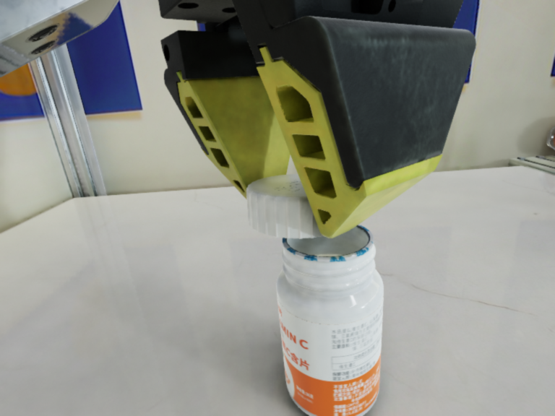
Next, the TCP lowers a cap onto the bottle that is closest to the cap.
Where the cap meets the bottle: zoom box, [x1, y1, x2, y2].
[160, 120, 410, 370]
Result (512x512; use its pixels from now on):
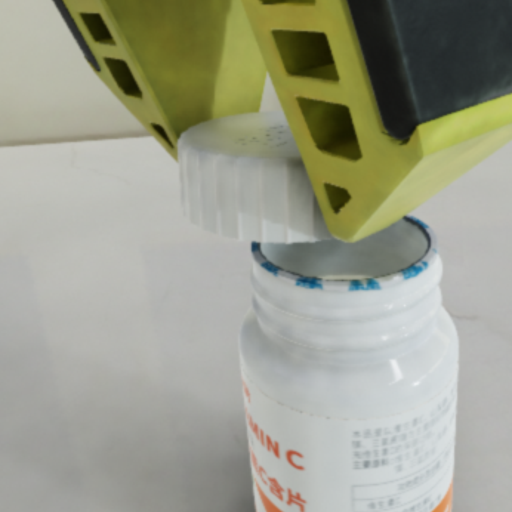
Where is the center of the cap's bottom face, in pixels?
[284, 203]
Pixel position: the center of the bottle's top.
[342, 238]
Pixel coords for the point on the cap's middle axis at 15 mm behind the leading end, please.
[282, 131]
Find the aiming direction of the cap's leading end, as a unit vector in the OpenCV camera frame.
[0.04, 0.95, 0.30]
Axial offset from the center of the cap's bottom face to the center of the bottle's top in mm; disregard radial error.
4.2 mm
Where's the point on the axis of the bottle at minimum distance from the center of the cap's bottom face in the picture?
[341, 218]
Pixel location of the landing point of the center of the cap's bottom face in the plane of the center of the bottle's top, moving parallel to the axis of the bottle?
[285, 221]
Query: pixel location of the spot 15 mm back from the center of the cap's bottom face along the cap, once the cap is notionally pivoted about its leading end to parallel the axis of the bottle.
[279, 132]
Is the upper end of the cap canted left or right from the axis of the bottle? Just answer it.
Right
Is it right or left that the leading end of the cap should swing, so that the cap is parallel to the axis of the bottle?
Right
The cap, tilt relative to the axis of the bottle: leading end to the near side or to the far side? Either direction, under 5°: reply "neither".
neither
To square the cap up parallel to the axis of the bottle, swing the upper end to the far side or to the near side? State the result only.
Near side
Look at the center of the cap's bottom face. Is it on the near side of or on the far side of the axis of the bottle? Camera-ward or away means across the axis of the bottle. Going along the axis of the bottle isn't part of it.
Far side
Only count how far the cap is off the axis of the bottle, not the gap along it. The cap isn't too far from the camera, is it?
Yes, it is.
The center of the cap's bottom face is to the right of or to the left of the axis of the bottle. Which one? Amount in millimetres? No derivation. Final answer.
Left, 11.1 mm
